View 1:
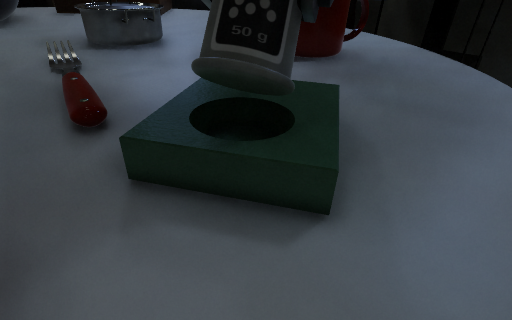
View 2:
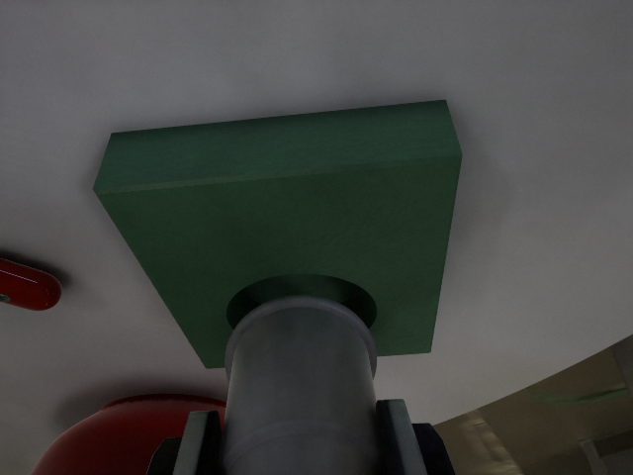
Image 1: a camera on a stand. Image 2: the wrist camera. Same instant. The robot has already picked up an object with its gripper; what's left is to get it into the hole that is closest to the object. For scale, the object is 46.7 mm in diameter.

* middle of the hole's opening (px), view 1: x=242, y=115
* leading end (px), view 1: x=242, y=83
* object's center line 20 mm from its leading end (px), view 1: x=251, y=39
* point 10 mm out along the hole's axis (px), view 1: x=242, y=95
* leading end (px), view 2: x=301, y=358
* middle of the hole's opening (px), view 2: x=302, y=316
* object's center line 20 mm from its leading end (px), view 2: x=301, y=400
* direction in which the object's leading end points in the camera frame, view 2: [-0.03, -0.36, 0.93]
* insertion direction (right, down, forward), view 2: [-0.03, -0.78, 0.63]
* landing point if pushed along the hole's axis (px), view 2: x=300, y=315
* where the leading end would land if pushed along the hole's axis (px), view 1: x=242, y=115

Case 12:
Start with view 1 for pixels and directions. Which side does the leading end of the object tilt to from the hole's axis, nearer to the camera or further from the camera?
nearer

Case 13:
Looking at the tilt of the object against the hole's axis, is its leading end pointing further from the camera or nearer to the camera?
nearer

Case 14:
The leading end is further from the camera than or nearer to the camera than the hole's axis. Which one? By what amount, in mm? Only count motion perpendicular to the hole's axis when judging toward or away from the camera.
0.6 mm further

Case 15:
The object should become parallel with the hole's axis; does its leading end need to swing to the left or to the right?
right

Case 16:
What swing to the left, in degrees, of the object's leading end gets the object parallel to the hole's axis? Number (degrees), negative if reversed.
-11.0
